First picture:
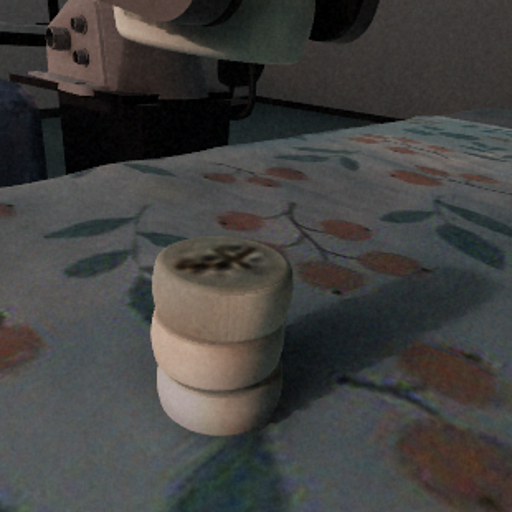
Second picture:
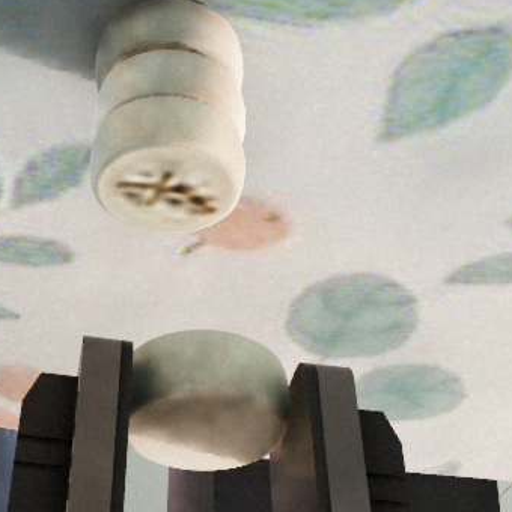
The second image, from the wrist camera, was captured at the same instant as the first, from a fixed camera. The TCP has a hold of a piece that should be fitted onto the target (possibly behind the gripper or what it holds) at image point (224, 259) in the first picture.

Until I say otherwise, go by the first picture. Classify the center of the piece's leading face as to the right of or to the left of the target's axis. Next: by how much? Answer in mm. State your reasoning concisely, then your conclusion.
Leading end at (211, 49), target at (224, 259)
Gap along the axis ≈ 32.3 mm
Pushed straight on, it lands at (202, 272)
Its miss has a component of 21.5 px to the left
Scale that way ≈ 5.97 px/mm
Offset = 21.5 / 5.97 = 3.6 mm
Answer: left, 3.6 mm
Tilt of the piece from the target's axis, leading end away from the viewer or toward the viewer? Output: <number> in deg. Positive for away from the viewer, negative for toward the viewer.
3
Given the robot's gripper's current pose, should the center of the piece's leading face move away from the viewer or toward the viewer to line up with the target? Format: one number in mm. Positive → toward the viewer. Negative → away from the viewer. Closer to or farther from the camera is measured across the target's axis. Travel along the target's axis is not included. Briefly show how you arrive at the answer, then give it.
The first picture: leading end at (211, 49), target at (224, 259)
The second picture: leading end at (203, 373), target at (166, 192)
Let g be the gap along the axis, d the offset away from the first picture's camera, and s the offset to the right in the first picture
s ≈ -3.6 mm
In the first picture it looks 27.2 mm out along the axis: 0.91 g + 0.41 d + 0.01 s = 27.2
In the second picture it looks 6.7 mm across the axis (right is positive): -0.85 d - 0.53 s = 6.7
Solving: g = 32.5 mm, d = -5.6 mm
Answer: -5.6
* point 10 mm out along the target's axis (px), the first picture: (228, 203)
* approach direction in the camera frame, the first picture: [-0.08, 0.88, 0.47]
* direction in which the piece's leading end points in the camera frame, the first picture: [-0.14, 0.85, 0.51]
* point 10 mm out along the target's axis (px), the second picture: (163, 244)
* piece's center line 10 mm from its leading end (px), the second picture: (202, 432)
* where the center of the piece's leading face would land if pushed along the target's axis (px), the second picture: (208, 195)
